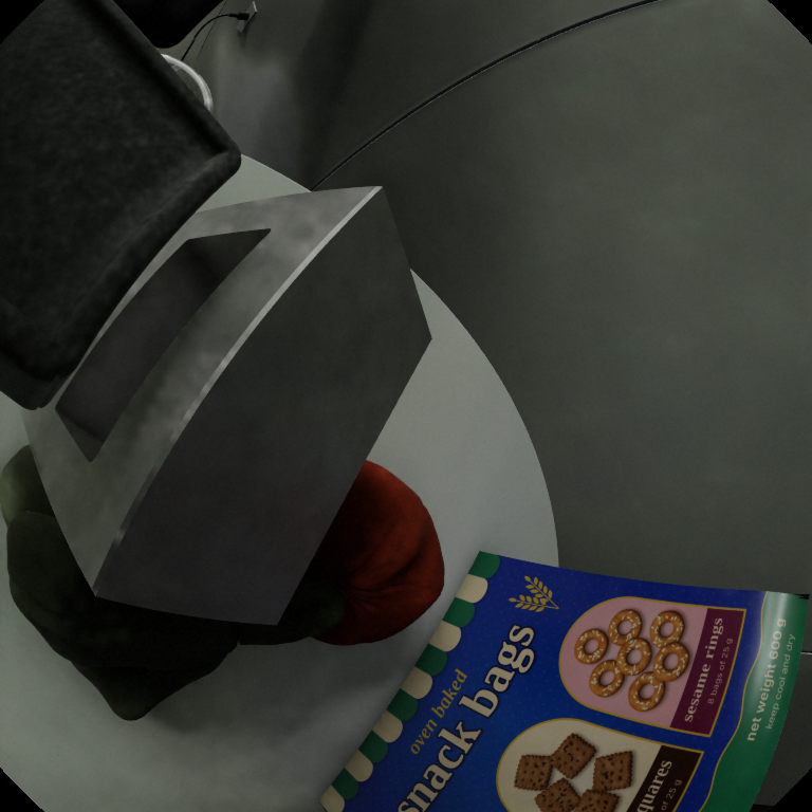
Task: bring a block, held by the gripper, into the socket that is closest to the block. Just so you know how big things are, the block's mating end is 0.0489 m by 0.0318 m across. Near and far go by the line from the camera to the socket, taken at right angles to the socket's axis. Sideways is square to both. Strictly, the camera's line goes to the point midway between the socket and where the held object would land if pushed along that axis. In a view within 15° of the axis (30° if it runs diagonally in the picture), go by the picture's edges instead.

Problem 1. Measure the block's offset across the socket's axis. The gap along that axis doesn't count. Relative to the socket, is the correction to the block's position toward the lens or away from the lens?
Away from the lens

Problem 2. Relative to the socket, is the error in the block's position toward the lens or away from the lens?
Toward the lens

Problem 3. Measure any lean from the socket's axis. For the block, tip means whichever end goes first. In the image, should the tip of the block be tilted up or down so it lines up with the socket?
down

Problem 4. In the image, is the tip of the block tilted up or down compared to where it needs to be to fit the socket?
up

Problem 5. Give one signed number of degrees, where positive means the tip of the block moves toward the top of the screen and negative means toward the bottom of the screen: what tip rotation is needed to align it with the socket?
-6

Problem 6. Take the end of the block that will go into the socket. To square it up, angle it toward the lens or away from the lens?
Away from the lens

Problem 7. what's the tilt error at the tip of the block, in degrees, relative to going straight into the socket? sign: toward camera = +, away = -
+12°

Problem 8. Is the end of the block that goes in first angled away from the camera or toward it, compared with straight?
toward
